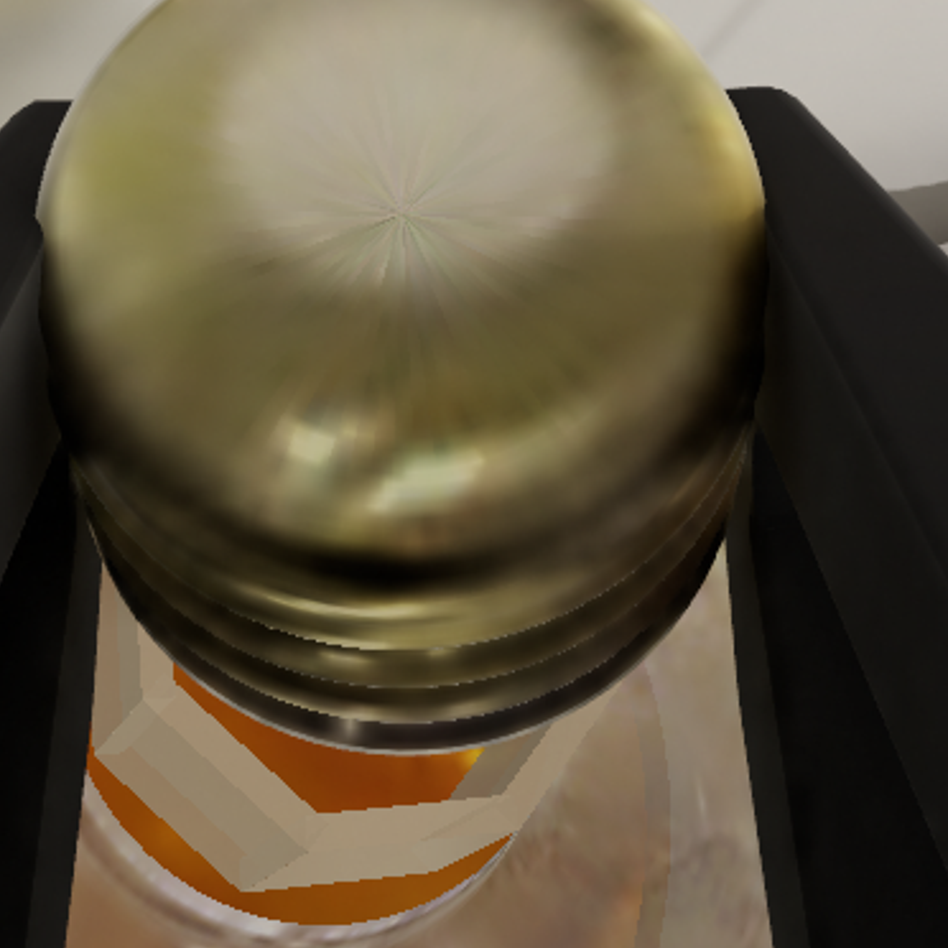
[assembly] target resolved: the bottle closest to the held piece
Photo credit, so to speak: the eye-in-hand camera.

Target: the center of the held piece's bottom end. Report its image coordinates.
(410, 405)
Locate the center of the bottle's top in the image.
(388, 570)
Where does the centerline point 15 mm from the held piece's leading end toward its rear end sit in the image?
(414, 262)
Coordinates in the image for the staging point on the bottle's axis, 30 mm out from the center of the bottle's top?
(593, 378)
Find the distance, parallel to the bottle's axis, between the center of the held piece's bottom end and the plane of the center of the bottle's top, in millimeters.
4.5 mm
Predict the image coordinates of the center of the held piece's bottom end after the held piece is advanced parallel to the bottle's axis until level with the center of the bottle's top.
(386, 432)
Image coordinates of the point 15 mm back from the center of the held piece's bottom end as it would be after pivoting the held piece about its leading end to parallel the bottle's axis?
(504, 300)
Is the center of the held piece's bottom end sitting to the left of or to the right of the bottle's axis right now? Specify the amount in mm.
Left, 0.2 mm
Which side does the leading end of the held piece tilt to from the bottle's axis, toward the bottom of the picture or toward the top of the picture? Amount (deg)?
Down, 5°
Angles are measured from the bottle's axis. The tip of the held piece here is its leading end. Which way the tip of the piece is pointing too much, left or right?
It points too much to the right.
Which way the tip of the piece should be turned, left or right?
It should be turned to the left.
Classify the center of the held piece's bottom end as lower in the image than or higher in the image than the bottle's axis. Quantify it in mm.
Higher, 5.9 mm
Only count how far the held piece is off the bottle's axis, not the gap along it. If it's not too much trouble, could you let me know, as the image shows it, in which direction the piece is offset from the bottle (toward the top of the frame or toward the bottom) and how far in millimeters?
Toward the top of the frame, 5.9 mm
